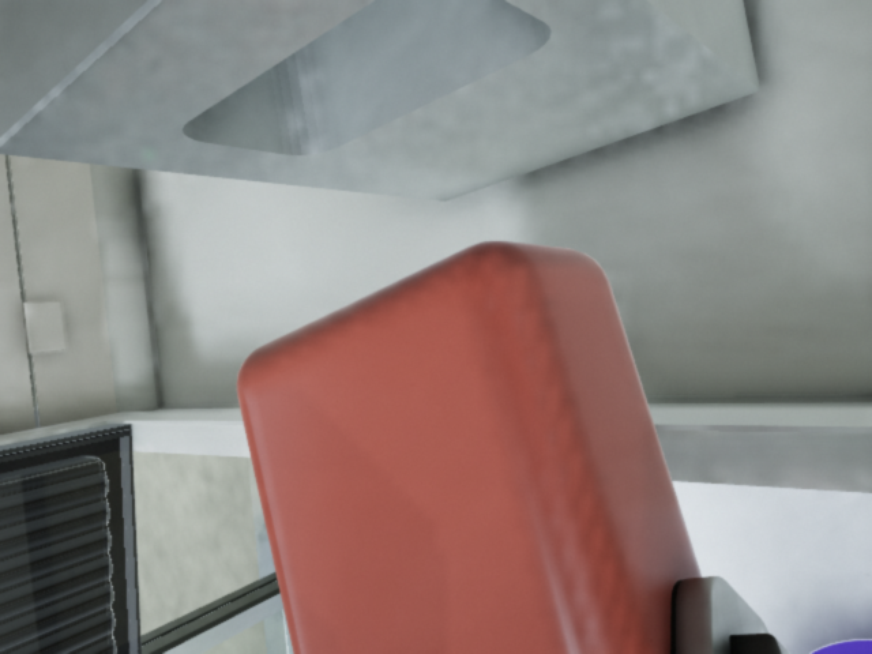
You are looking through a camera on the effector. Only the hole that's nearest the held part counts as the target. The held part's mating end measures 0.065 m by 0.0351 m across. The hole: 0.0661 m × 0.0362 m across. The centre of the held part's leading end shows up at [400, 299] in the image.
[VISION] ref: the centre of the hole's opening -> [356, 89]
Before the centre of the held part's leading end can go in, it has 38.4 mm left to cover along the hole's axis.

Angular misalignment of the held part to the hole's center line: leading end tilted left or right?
Left

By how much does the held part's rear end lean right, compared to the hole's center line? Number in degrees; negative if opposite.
4.6

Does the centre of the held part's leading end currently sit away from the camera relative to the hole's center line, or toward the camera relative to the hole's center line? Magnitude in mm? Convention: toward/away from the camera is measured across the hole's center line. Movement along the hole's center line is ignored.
Toward, 1.9 mm

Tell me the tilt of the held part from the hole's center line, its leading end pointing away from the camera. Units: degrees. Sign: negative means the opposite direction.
7.1
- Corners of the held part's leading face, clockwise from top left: [237, 351], [486, 229], [584, 242], [349, 342]
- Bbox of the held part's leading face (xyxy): [237, 229, 584, 351]
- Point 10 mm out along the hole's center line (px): [365, 144]
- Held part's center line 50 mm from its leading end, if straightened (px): [450, 589]
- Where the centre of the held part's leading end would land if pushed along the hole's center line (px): [363, 83]
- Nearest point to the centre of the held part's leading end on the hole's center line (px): [392, 302]
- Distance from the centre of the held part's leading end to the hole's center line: 2.4 mm
